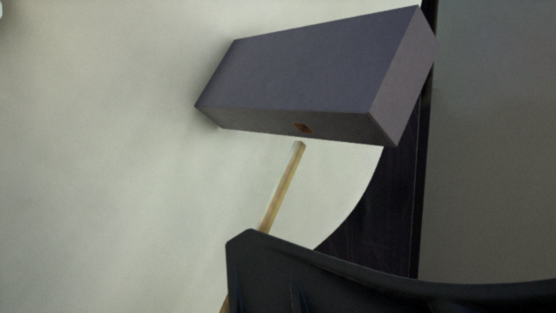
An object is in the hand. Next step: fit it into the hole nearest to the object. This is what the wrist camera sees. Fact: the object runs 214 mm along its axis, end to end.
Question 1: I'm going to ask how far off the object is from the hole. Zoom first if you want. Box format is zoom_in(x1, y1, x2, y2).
zoom_in(250, 80, 350, 180)
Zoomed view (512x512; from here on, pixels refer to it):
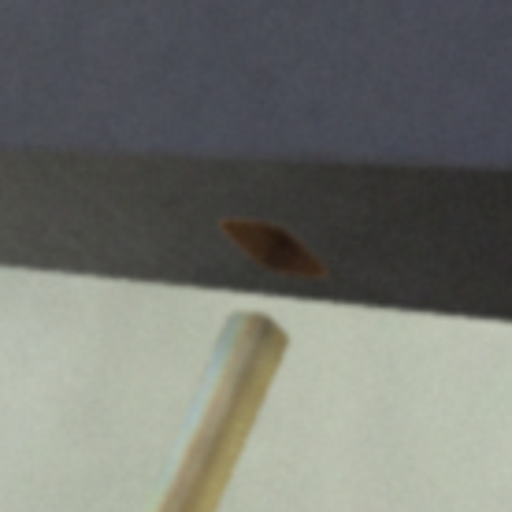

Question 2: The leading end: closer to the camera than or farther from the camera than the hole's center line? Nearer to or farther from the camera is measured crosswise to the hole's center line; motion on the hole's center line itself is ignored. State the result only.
farther

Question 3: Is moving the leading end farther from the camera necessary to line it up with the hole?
no

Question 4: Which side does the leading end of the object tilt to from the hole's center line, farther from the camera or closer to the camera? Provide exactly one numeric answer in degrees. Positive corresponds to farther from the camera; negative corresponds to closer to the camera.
4

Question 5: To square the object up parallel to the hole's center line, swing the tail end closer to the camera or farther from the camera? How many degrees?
farther, 4°

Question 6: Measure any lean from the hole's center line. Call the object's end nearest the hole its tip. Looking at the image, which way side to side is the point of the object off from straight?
Left

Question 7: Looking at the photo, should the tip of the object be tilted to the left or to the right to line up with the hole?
To the right.
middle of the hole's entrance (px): (273, 248)
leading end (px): (260, 325)
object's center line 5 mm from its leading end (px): (236, 379)
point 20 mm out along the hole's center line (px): (161, 468)
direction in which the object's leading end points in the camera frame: [0.39, -0.86, 0.33]
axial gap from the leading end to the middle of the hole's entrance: 5.6 mm
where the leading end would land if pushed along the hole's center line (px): (290, 265)
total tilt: 5°
